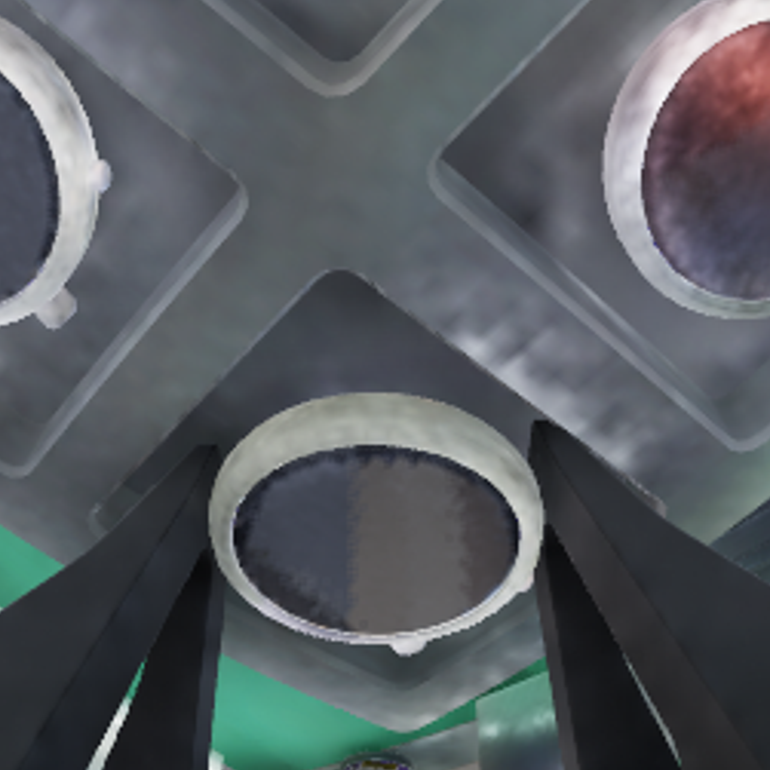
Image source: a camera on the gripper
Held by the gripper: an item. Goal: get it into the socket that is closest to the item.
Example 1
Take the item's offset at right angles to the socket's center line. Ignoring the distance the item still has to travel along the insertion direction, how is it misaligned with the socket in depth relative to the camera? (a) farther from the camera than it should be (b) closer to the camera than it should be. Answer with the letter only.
b
